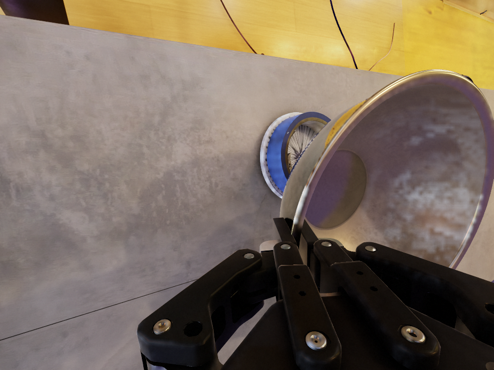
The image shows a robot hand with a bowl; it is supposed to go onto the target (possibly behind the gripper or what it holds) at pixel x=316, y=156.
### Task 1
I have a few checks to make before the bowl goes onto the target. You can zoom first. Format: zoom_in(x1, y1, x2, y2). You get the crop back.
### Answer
zoom_in(190, 70, 430, 310)
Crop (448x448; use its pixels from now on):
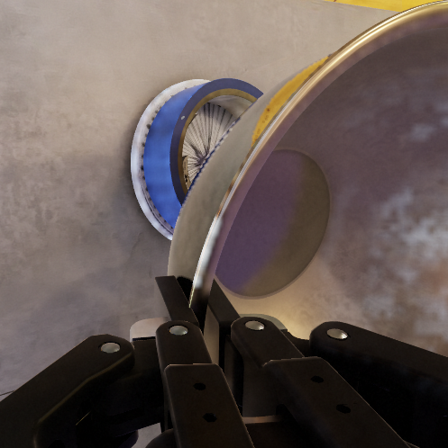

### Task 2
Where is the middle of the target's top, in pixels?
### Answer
(236, 161)

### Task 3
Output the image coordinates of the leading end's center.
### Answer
(270, 225)

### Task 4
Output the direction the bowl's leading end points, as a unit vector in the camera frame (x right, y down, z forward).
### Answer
[-0.40, -0.28, 0.87]

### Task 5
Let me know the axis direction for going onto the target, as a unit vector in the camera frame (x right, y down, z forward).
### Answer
[-0.49, -0.03, 0.87]

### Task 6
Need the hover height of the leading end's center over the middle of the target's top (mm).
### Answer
29 mm

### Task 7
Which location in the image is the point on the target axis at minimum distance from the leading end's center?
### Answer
(277, 157)

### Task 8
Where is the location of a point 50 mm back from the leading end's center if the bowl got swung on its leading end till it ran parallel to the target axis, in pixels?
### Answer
(363, 231)

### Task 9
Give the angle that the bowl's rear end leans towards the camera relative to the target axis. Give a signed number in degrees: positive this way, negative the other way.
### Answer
+5

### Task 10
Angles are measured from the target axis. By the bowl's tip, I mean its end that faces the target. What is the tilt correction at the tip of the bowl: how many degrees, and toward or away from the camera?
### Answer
5° toward the camera

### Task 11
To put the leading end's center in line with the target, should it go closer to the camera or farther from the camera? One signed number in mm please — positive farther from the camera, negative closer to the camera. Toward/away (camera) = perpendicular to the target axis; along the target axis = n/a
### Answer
+4

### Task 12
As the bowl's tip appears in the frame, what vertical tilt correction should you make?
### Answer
Tip tilted down

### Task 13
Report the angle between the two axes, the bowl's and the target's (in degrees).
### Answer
15°
